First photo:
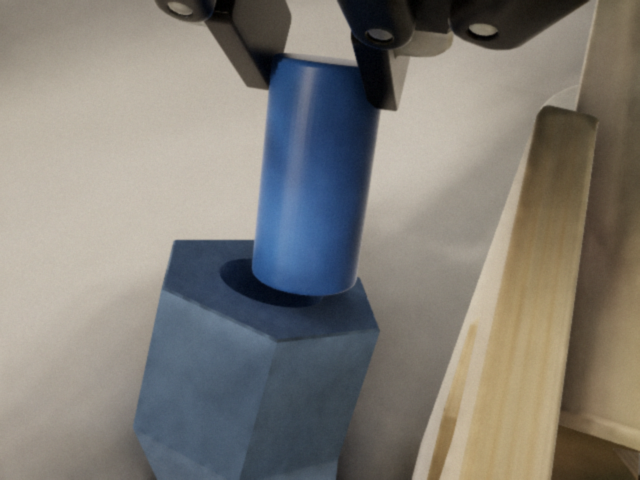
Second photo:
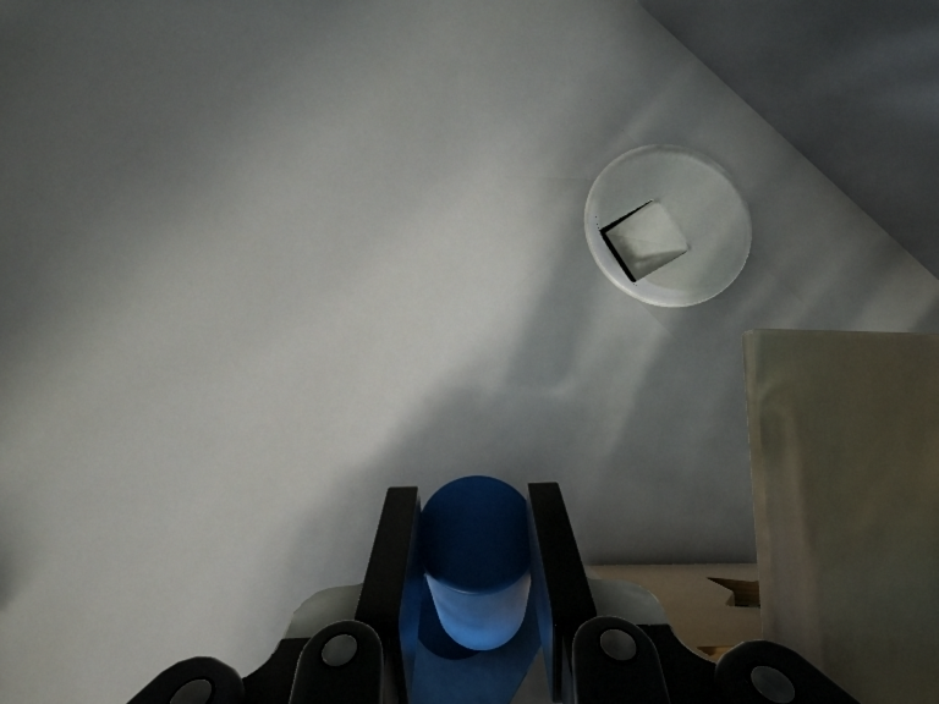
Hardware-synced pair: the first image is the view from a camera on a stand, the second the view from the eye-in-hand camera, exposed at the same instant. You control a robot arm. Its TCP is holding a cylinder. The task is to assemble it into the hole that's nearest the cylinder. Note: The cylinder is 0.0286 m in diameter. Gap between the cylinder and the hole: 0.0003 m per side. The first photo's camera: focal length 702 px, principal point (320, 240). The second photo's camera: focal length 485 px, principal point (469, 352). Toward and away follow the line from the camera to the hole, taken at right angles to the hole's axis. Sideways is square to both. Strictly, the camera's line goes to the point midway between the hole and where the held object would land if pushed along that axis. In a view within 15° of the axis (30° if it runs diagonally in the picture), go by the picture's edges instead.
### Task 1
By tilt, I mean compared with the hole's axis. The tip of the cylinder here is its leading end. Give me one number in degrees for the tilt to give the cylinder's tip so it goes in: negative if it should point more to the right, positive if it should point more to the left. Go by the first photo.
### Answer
+8°

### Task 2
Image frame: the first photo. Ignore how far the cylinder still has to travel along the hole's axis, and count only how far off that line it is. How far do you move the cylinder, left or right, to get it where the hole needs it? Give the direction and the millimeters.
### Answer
8.0 mm left

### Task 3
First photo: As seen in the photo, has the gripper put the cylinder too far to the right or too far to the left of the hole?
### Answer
It has put it too far to the right.
